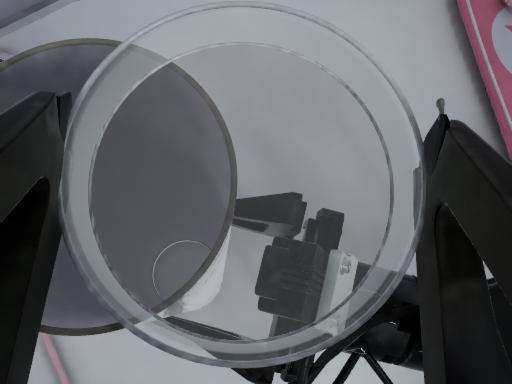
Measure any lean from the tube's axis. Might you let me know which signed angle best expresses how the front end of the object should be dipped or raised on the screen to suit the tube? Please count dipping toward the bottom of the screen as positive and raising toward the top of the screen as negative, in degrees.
+2°
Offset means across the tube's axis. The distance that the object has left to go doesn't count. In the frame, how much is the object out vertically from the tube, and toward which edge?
3 mm, toward the bottom edge
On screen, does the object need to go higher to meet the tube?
Yes
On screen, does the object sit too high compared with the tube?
No
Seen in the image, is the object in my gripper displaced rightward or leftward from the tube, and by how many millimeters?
Rightward, 33 mm
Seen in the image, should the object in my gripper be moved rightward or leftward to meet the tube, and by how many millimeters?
Leftward, 33 mm
